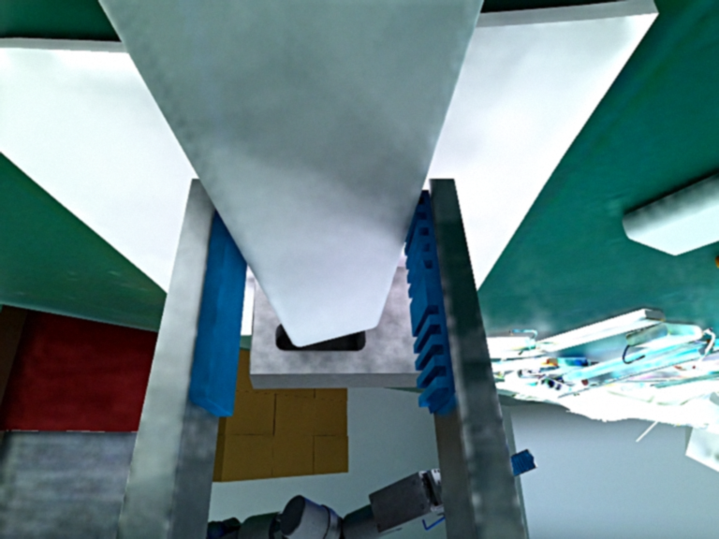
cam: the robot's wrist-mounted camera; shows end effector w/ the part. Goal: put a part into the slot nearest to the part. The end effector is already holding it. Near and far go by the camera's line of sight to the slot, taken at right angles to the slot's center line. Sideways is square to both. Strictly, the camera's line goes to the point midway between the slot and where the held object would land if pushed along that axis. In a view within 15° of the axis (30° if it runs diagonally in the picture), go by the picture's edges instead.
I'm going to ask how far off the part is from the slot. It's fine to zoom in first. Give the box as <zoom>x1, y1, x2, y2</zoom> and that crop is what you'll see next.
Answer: <zoom>220, 70, 560, 410</zoom>
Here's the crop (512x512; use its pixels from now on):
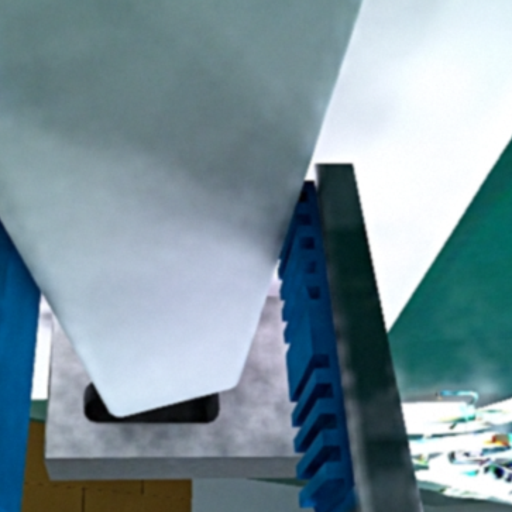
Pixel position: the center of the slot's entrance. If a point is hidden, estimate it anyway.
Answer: (152, 401)
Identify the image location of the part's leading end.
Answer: (172, 383)
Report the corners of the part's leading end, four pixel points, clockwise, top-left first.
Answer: (101, 381), (232, 348), (243, 385), (109, 420)
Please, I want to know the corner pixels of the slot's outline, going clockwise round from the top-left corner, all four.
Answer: (84, 380), (218, 382), (220, 423), (82, 422)
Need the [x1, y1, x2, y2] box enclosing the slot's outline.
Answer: [82, 380, 220, 423]
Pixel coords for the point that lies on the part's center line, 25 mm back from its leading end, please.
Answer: (170, 361)
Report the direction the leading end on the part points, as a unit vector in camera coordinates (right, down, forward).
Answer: [-0.04, 0.35, 0.93]
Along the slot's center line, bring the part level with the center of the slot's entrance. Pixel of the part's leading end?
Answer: (168, 391)
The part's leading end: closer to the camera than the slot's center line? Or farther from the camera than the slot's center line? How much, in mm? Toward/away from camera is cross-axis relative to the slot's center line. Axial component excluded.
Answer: 5.2 mm farther
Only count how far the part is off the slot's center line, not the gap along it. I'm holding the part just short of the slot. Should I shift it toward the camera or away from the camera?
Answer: I should shift it toward the camera.
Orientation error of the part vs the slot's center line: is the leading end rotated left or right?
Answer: right
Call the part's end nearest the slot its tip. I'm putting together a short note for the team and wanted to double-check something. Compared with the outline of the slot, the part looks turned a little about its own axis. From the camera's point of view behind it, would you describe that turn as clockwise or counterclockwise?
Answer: Counterclockwise
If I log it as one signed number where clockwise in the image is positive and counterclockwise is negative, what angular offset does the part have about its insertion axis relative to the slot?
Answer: -13°
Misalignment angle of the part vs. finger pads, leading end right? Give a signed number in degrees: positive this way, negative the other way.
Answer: 0
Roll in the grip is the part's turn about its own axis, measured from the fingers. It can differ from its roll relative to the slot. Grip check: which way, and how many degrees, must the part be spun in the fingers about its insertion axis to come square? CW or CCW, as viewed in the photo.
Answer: CW 13°
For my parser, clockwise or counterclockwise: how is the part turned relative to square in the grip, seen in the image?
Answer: counterclockwise
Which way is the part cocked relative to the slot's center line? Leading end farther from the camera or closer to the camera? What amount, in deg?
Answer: 5 degrees farther
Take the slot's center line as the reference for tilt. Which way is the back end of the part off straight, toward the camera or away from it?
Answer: Toward the camera, by 5°.
